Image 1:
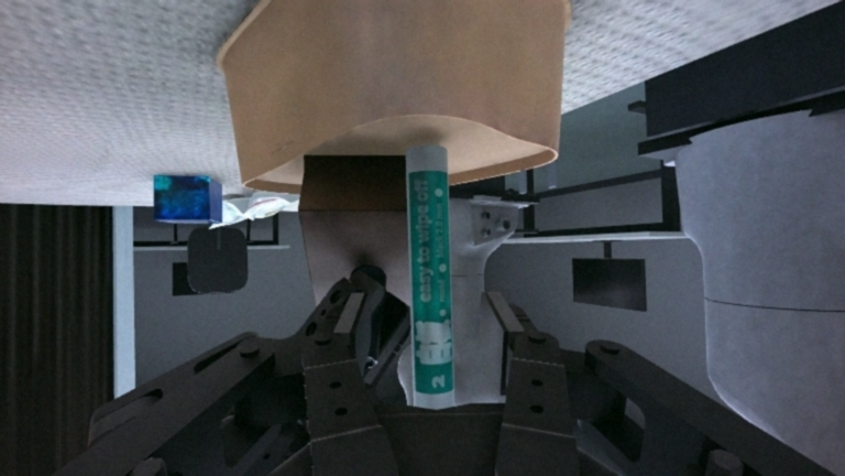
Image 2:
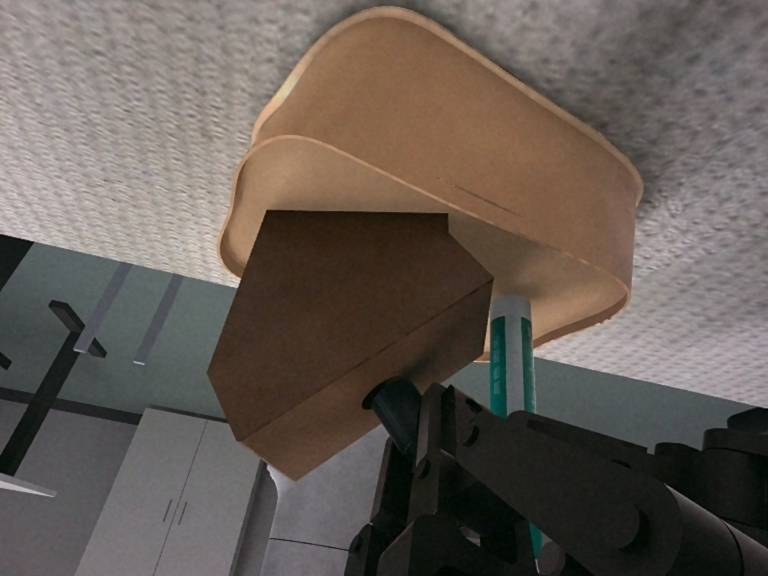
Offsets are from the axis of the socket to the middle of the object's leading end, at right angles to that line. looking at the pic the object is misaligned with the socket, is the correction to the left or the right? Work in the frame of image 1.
to the left

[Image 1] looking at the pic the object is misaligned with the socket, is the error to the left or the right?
to the right

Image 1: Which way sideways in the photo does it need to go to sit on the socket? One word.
left

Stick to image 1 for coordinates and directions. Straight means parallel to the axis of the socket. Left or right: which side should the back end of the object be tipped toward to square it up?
Right

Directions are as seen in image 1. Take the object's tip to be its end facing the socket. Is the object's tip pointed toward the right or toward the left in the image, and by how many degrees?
Toward the right, 6°

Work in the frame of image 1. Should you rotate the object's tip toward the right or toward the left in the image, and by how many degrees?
Toward the left, 6°

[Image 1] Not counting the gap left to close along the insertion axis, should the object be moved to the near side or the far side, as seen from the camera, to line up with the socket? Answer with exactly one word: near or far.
far
